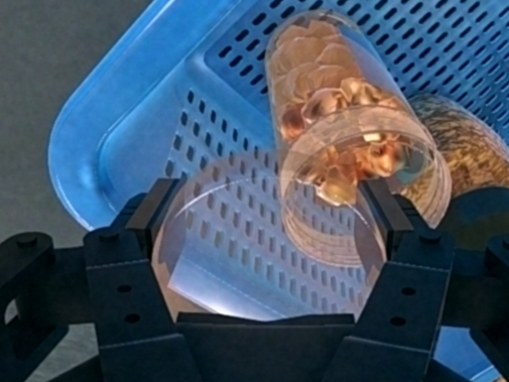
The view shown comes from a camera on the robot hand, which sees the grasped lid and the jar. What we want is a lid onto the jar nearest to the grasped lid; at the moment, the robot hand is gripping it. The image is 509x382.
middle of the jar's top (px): [369, 206]
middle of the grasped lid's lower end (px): [269, 250]
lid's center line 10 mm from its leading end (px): [269, 270]
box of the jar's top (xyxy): [281, 130, 451, 267]
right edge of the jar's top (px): [452, 184]
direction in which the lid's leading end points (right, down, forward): [0.03, -0.22, 0.97]
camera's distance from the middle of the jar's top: 16.6 cm
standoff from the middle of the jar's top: 27.1 mm
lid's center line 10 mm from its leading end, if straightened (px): [271, 278]
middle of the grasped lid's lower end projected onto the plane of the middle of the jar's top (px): [263, 186]
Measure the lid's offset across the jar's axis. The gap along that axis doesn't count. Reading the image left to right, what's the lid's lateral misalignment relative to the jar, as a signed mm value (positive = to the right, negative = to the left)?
-29.8 mm
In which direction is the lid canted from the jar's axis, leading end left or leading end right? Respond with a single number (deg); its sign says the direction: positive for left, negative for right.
0
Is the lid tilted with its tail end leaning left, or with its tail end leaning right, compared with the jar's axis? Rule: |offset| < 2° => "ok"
ok
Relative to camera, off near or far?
Near
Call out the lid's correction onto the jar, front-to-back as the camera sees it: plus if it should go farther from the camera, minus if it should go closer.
+16.9 mm
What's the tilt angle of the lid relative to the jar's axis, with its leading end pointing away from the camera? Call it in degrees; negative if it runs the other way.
15
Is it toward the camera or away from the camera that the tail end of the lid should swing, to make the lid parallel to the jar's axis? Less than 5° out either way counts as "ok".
away
